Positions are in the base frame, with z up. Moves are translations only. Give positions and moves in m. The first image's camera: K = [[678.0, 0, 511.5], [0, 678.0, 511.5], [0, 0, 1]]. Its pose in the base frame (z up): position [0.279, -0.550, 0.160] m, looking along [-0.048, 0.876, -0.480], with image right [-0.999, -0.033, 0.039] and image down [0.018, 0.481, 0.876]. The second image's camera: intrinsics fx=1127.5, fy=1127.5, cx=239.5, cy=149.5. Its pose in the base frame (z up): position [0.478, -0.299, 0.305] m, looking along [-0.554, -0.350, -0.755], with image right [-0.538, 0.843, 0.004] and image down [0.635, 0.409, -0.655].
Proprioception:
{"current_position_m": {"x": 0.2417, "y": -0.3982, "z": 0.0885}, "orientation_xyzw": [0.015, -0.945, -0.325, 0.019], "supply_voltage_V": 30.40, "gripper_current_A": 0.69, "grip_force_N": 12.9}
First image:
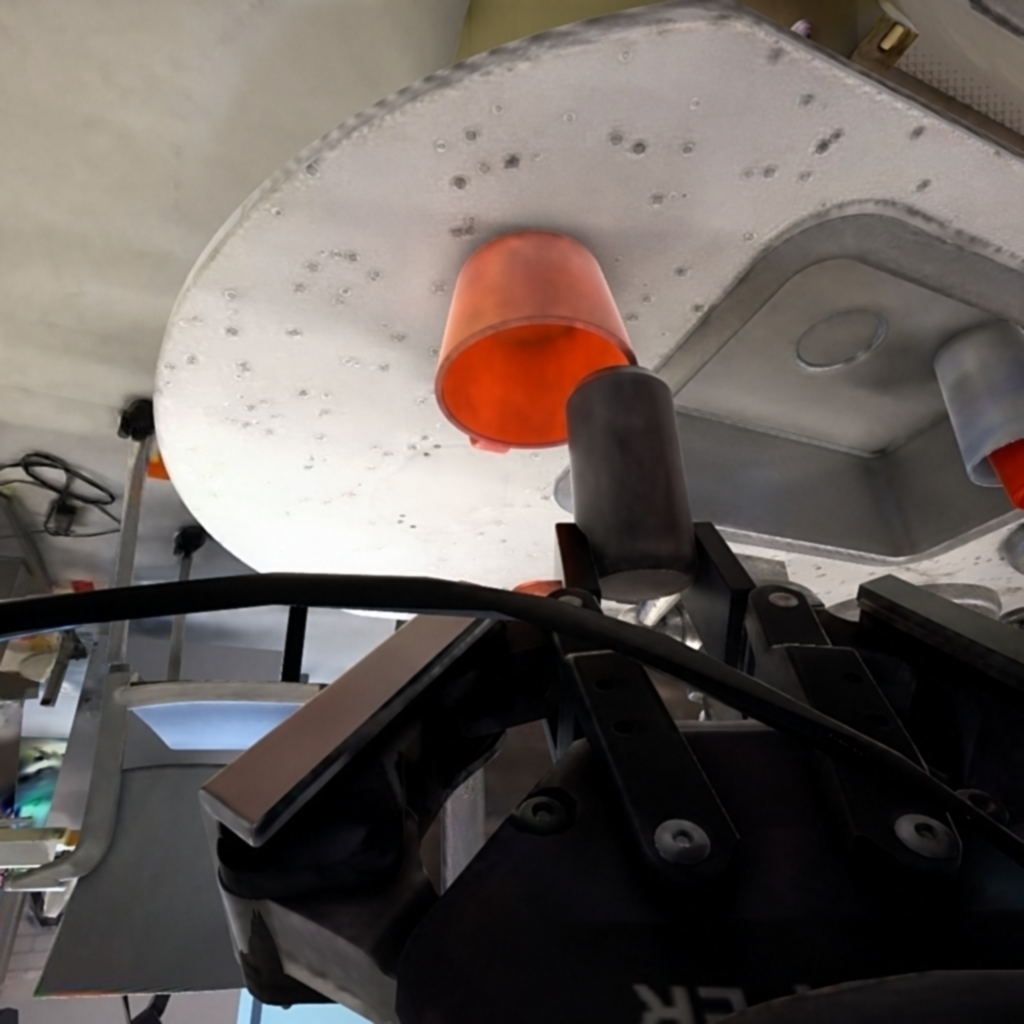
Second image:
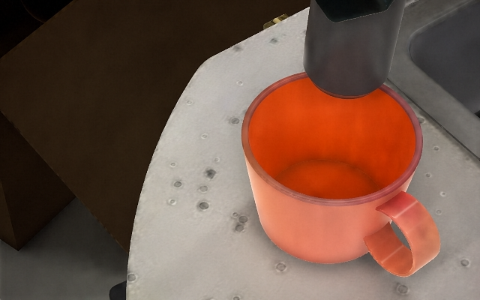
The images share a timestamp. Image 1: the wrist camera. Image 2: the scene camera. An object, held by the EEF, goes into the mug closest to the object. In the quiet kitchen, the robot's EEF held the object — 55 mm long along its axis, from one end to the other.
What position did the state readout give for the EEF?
{"x": 0.2417, "y": -0.3982, "z": 0.0885}
